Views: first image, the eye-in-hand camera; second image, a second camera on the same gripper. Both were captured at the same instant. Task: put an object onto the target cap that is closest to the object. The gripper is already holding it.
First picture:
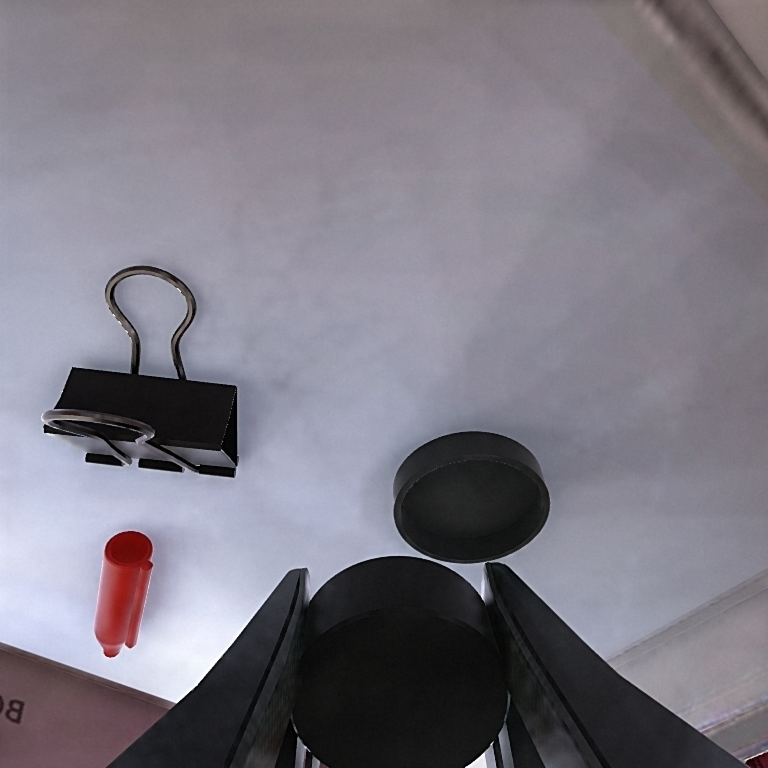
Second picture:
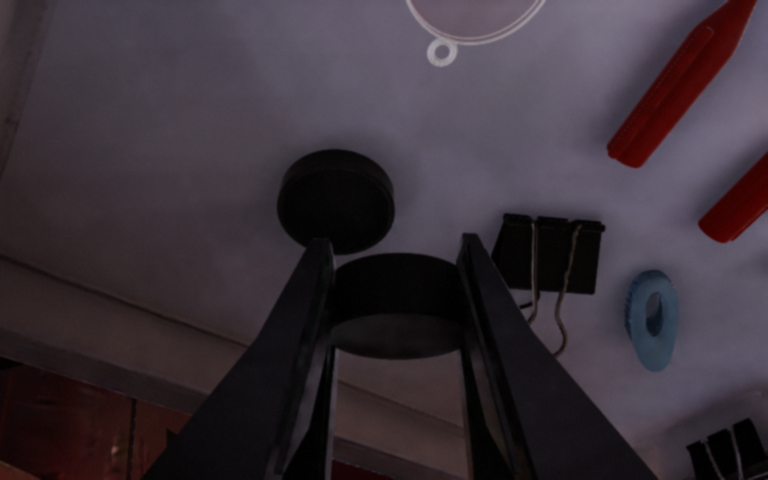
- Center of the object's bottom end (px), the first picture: (395, 638)
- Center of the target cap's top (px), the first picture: (471, 514)
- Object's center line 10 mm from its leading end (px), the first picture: (398, 687)
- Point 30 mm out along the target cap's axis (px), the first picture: (495, 658)
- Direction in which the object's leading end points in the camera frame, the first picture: [-0.02, -0.28, 0.96]
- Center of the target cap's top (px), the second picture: (336, 213)
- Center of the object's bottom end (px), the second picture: (398, 284)
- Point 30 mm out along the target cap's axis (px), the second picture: (329, 299)
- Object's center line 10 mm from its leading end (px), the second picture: (398, 326)
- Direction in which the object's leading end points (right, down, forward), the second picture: [0.01, -0.87, 0.49]
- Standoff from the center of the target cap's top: 2.6 cm
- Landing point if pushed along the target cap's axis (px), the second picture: (394, 210)
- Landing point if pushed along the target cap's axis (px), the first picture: (394, 516)

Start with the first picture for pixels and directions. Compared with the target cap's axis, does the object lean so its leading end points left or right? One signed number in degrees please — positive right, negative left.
-3

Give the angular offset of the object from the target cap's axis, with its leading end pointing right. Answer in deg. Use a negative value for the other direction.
-3

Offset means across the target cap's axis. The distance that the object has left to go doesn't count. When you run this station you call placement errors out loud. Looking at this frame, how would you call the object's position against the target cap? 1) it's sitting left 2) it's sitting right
1

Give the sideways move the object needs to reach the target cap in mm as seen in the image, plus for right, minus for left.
+16 mm

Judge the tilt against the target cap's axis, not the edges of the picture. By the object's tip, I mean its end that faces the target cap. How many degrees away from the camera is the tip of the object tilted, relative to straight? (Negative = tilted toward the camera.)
18°

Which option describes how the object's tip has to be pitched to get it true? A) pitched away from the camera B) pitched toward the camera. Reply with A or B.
B

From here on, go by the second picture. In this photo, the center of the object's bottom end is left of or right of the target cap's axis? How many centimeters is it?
1.5 cm right

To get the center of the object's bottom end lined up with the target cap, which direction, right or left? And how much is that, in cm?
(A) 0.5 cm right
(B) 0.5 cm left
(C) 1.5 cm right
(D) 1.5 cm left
D
